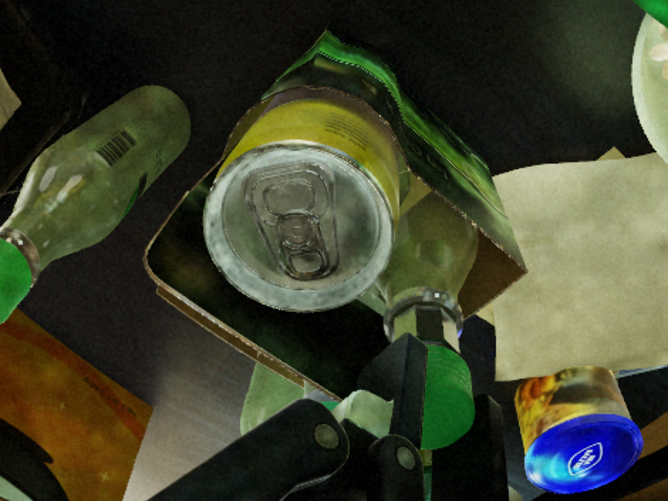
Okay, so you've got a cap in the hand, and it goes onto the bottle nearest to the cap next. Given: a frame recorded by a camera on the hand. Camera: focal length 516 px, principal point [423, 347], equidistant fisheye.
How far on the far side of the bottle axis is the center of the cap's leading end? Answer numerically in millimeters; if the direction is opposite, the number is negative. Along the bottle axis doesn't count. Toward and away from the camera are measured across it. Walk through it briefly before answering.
Leading end at [426, 377], bottle at [425, 361]
Gap along the axis ≈ 2.8 mm
Pushed straight on, it lands at [425, 370]
Its miss has a component of 8.9 px away from the camera
Scale that way ≈ 2.41 px/mm
Offset = 8.9 / 2.41 = 3.7 mm
Answer: 3.7
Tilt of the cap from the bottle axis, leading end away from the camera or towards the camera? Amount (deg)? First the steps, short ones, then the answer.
If it were straight, the cap would be seen about 46° from end-on
It's seen about 38° from end-on
Its rear end leans 46 - 38 = 8° towards the camera, so its leading end points away from the camera
Answer: away, 8 degrees
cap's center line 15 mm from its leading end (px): [428, 411]
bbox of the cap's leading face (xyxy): [383, 341, 468, 409]
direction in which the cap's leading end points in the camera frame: [-0.04, -0.56, 0.83]
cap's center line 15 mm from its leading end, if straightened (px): [428, 416]
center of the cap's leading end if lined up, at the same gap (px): [426, 368]
